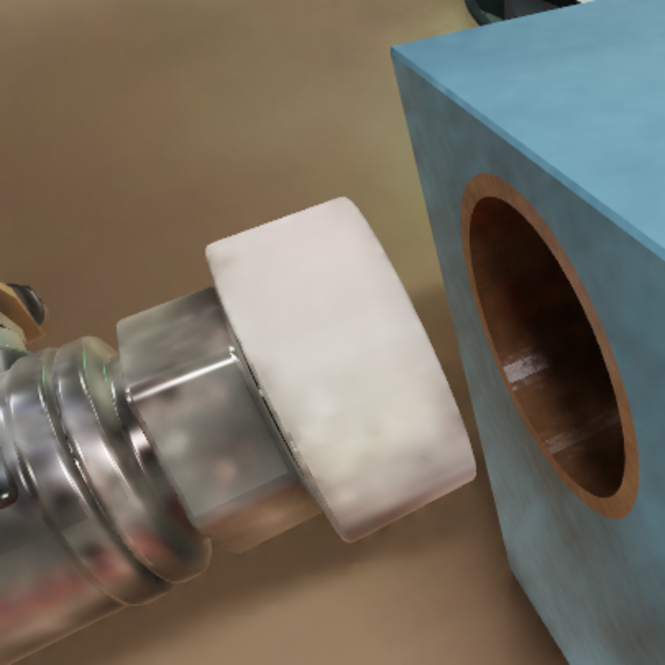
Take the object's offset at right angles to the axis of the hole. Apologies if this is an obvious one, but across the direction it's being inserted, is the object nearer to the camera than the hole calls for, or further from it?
further
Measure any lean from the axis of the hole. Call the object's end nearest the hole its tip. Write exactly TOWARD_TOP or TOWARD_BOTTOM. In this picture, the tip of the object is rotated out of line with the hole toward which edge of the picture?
TOWARD_TOP
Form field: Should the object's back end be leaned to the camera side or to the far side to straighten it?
The back end should be leaned 3° to the camera side.
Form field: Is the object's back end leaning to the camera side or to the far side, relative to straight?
The back end leans 3° to the far side.
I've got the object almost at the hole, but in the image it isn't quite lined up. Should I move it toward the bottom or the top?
bottom
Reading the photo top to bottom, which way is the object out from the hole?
Toward the top
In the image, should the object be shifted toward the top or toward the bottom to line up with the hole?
Toward the bottom
